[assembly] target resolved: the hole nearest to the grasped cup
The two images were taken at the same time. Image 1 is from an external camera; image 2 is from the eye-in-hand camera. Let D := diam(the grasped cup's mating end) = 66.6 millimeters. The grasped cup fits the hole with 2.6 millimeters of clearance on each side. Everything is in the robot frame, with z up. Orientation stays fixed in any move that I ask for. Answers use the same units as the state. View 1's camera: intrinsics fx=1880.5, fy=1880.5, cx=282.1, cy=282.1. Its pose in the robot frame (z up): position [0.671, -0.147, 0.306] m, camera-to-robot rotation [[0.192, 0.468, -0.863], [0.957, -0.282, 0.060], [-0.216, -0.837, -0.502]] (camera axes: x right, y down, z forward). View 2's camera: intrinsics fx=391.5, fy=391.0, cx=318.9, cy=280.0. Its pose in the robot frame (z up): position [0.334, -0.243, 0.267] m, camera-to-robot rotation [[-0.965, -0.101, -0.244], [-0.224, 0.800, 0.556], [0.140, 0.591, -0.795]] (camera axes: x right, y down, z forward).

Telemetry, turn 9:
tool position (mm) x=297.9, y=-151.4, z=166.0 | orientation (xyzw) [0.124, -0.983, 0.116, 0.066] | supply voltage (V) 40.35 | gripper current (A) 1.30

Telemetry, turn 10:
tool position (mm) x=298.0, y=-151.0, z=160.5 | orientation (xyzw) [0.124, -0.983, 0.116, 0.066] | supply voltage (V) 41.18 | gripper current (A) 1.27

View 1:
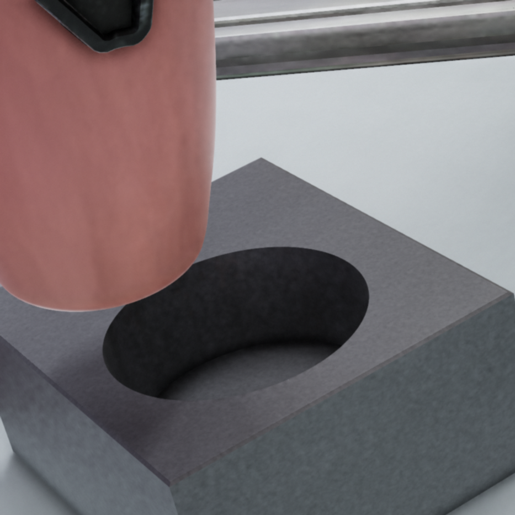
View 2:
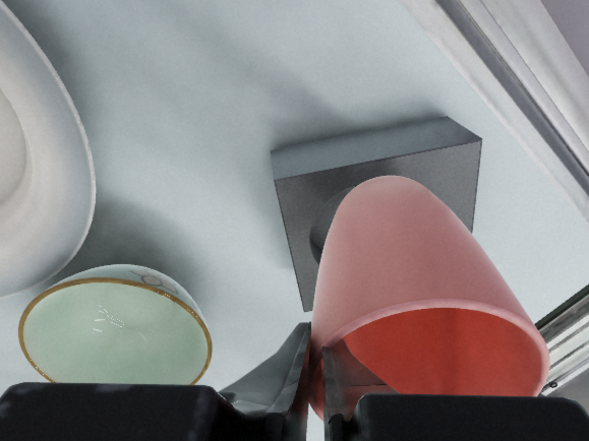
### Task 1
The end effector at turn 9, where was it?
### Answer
x=297.9, y=-151.4, z=166.0
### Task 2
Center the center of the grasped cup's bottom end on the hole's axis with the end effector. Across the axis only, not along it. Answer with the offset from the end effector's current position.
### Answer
x=-5.1, y=28.2, z=0.0
